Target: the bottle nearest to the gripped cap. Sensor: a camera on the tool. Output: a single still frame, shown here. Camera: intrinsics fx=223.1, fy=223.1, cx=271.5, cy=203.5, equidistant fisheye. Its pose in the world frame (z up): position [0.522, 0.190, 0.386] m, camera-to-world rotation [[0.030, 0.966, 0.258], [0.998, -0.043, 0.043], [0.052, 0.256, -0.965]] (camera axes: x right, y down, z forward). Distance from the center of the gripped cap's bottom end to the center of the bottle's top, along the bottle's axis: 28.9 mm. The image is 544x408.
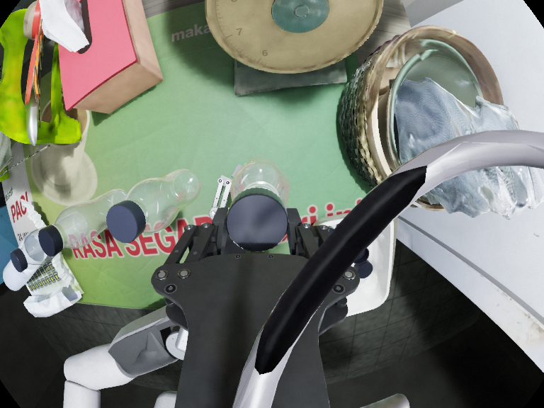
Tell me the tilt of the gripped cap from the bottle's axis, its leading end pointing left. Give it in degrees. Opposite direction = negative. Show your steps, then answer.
Leading end at (257, 215)
10 mm back along its center line: (257, 220)
If it were straight, that would be at (257, 220)
The difference has a component of 0.1 px left
At about 1.52 px/mm, that's 0.1 / 1.52 = 0.1 mm
Its tail end leans asin(0.1 / 10) = 1° that way, so its leading end points right
So: -1

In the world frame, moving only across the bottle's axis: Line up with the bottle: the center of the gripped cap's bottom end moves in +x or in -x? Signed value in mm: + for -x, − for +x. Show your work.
Move right ≈ 1.8 mm, along [0.06, 1.00, 0.00]
Move away from the camera ≈ 1.9 mm, along [1.00, -0.06, 0.00]
x: 1.8 × 0.06 + 1.9 × 1.0 = 2.0 mm
So: -2.0

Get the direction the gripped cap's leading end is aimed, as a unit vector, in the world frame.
[-0.02, 0.01, -1.00]

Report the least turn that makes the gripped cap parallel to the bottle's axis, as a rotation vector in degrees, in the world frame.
[0, -1, 0]

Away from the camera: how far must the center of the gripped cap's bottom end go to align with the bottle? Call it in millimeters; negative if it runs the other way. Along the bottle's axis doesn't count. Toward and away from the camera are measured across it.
1.9

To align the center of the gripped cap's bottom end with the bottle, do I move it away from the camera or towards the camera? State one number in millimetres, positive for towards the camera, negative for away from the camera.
-1.9

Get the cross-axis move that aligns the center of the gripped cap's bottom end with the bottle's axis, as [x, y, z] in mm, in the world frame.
[2.0, 1.7, 0.0]

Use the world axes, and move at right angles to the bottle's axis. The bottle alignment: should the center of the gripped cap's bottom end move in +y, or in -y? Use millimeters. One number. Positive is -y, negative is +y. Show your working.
Move right ≈ 1.8 mm, along [0.06, 1.00, 0.00]
Move away from the camera ≈ 1.9 mm, along [1.00, -0.06, 0.00]
y: 1.8 × 1.0 + 1.9 × -0.06 = 1.7 mm
So: -1.7
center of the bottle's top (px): (260, 207)
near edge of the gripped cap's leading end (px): (257, 187)
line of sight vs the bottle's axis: 16 degrees
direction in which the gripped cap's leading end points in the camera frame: [-0.05, -0.27, 0.96]
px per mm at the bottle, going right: 1.2
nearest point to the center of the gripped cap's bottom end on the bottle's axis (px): (260, 218)
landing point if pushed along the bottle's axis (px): (257, 204)
